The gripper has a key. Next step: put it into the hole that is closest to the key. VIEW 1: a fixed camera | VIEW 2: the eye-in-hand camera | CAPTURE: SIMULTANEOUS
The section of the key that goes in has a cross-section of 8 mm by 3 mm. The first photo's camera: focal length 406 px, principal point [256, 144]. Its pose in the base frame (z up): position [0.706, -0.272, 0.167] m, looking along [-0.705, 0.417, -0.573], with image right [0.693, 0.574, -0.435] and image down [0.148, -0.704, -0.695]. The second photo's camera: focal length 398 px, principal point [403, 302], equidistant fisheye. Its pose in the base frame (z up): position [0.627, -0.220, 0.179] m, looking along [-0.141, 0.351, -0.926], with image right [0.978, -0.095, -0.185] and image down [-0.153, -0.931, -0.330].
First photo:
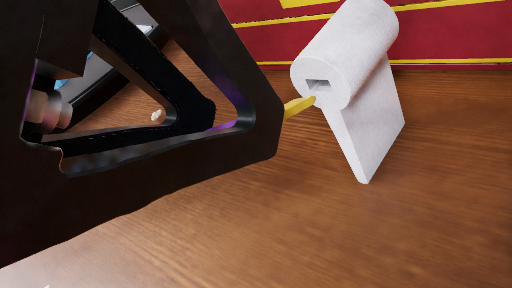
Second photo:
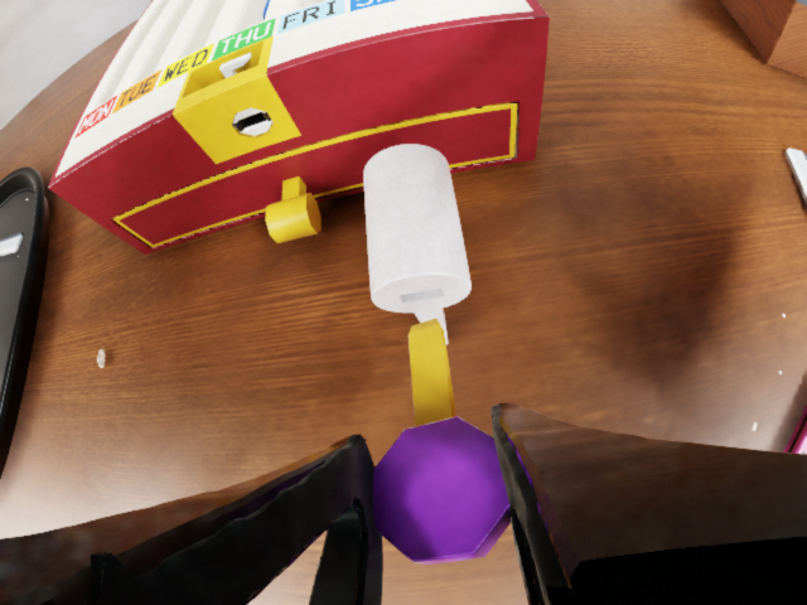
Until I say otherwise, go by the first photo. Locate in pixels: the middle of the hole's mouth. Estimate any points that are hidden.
[318, 85]

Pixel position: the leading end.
[309, 98]

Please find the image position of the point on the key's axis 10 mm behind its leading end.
[291, 108]

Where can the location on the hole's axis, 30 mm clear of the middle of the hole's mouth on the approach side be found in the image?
[271, 145]

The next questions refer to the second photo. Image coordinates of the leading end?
[424, 322]

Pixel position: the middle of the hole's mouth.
[421, 295]

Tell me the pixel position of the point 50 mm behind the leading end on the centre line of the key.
[448, 541]

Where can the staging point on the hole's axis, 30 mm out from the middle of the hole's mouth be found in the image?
[436, 421]

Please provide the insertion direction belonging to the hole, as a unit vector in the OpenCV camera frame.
[-0.09, -0.93, 0.35]

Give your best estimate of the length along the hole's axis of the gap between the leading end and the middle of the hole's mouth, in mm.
6.8 mm

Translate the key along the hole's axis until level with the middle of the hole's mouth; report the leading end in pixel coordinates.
[421, 296]

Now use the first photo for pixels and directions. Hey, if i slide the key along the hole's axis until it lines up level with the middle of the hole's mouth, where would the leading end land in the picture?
[319, 86]

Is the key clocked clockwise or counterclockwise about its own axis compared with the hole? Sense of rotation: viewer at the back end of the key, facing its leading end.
counterclockwise

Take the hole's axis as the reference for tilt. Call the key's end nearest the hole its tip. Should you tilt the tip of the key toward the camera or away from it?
toward

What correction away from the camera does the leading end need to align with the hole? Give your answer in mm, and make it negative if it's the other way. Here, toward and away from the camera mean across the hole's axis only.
-0.3

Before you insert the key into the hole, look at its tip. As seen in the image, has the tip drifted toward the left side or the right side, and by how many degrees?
The right side, 15 degrees

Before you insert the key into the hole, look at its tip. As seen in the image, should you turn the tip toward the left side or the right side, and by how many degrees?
The left side, 15 degrees

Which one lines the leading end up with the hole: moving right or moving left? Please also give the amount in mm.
left, 0.2 mm

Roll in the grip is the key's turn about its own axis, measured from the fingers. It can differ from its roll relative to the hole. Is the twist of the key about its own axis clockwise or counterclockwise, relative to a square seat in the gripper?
counterclockwise
